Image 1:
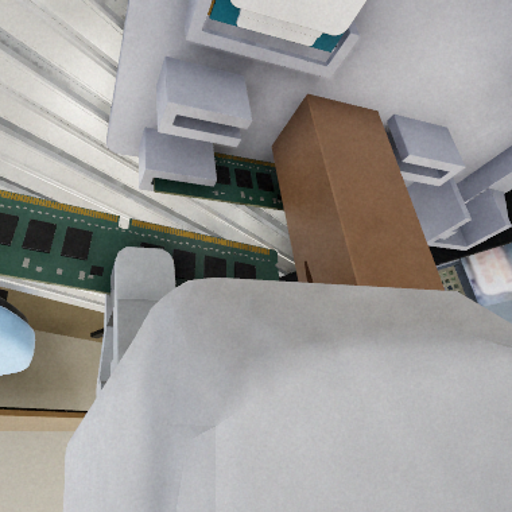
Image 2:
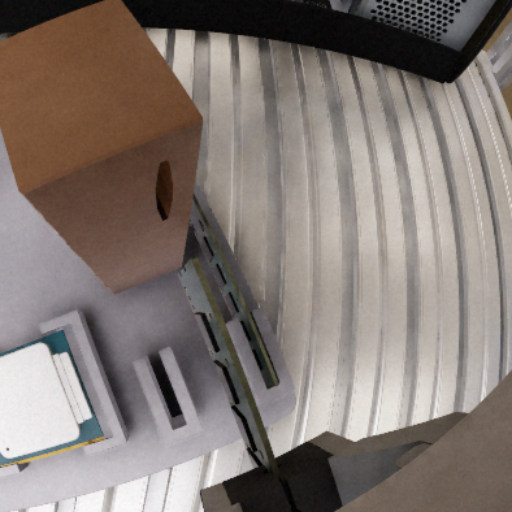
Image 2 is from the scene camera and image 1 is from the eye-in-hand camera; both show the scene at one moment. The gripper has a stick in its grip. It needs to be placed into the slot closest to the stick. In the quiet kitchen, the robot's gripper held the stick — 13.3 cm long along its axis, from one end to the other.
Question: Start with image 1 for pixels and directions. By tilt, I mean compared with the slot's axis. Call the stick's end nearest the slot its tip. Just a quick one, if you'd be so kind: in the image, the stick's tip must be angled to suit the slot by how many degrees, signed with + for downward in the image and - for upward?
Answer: -6.2°
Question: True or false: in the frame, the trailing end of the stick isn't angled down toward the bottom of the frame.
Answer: True
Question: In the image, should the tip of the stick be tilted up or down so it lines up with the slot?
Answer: up
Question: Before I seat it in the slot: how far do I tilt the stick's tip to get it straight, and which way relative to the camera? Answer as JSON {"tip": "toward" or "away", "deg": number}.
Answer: {"tip": "away", "deg": 3.0}
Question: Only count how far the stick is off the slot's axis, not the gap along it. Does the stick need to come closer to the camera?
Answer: No.
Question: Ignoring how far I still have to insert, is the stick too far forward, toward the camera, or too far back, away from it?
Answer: It's too far forward.
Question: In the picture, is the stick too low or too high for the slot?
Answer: It's too high in the picture.
